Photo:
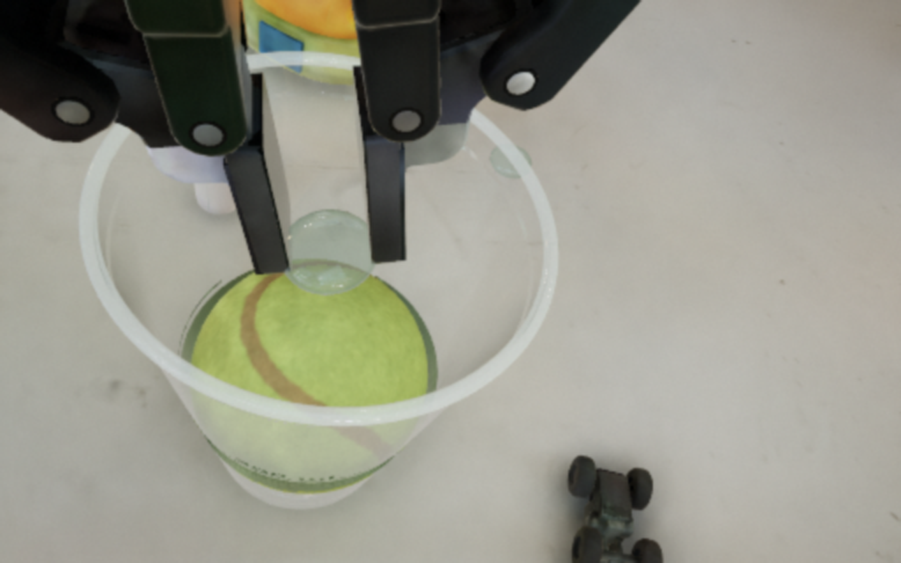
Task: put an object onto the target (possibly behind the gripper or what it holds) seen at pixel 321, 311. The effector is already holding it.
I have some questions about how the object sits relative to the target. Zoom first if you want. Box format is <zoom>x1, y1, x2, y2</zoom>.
<zoom>240, 150, 460, 370</zoom>
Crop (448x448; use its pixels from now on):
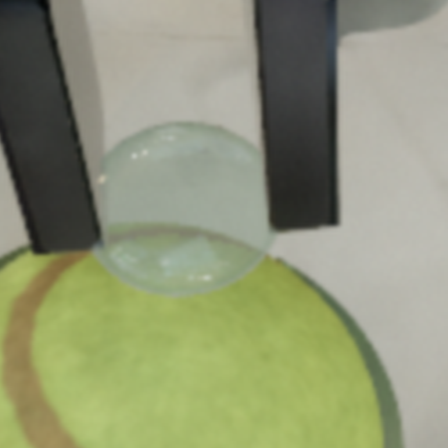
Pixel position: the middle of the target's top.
(166, 330)
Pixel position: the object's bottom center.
(185, 223)
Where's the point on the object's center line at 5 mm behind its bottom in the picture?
(181, 195)
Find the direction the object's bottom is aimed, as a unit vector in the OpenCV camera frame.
[-0.05, 0.54, 0.84]
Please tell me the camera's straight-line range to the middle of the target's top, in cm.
18.6 cm
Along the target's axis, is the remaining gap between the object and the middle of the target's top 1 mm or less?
No
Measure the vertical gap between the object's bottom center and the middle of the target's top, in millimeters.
26.5
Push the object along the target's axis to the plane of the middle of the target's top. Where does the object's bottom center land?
(166, 355)
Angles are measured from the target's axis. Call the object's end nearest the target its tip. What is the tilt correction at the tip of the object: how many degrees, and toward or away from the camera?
3° toward the camera
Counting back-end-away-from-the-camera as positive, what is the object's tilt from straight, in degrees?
-3 degrees
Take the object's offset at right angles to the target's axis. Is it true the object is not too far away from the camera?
Yes
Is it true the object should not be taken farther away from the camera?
No
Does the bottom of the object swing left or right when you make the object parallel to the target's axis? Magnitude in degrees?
10 deg left
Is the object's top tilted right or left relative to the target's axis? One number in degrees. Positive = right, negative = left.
-10
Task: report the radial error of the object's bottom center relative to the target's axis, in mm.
3.5
